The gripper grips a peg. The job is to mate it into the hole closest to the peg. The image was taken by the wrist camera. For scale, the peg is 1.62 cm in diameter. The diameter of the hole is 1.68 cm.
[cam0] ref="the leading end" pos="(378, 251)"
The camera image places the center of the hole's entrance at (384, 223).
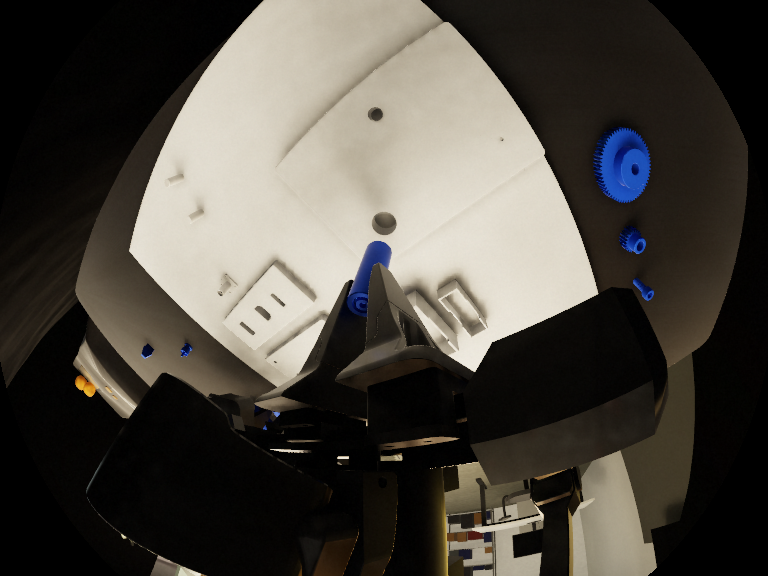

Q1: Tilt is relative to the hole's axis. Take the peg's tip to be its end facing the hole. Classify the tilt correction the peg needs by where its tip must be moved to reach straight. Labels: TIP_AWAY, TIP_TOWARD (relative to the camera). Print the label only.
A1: TIP_AWAY
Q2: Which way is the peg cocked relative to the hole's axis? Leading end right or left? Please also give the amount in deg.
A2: right, 1°
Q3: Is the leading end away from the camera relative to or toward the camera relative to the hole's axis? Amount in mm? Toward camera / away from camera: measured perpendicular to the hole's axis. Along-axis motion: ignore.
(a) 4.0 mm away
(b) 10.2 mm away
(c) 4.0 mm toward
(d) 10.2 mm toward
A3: b
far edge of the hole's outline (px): (381, 234)
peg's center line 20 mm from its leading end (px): (373, 270)
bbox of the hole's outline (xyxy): [371, 211, 396, 235]
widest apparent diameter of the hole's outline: 25 px
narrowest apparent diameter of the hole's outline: 23 px
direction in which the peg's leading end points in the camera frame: [0.14, -0.63, 0.76]
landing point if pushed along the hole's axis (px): (382, 237)
